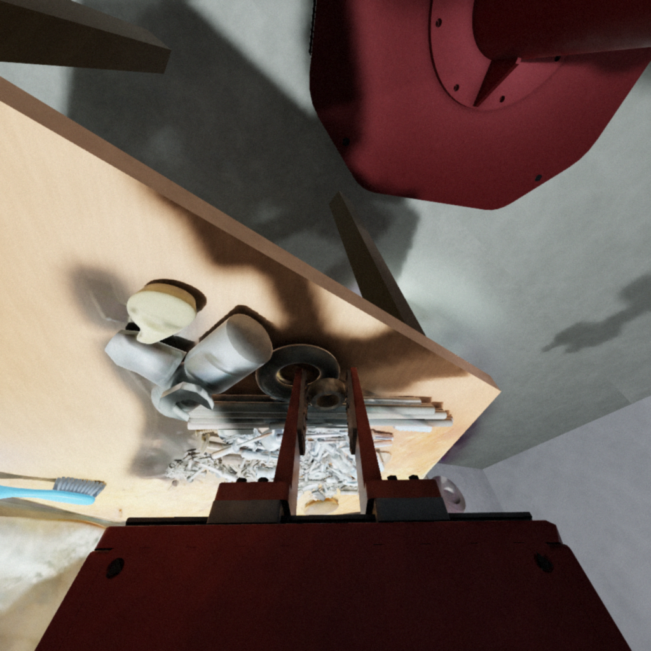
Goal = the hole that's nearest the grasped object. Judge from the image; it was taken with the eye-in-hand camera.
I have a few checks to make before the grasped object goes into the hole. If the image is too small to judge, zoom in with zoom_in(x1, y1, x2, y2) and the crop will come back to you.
zoom_in(230, 320, 390, 480)
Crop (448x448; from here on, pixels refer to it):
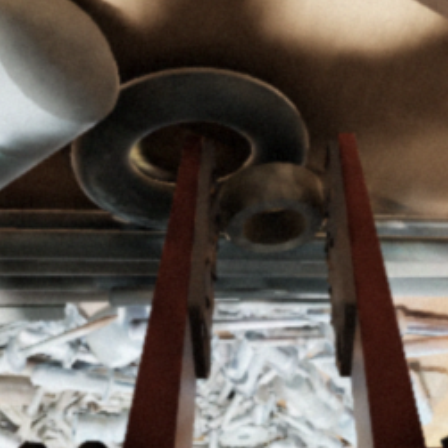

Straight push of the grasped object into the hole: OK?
No. Move the grasped object 16.4 mm to the left and 6.2 mm toward the viewer. Then slide it straight in.
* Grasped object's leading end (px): x=270, y=194
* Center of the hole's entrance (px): x=192, y=172
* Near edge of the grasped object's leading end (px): x=269, y=162
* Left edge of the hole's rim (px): x=115, y=180
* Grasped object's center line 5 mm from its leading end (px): x=272, y=213
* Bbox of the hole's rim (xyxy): [115, 122, 268, 216]
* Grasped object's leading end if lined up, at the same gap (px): x=193, y=185
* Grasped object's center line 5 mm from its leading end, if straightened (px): x=272, y=213
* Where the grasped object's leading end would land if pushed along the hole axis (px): x=268, y=181
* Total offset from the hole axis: 17.5 mm
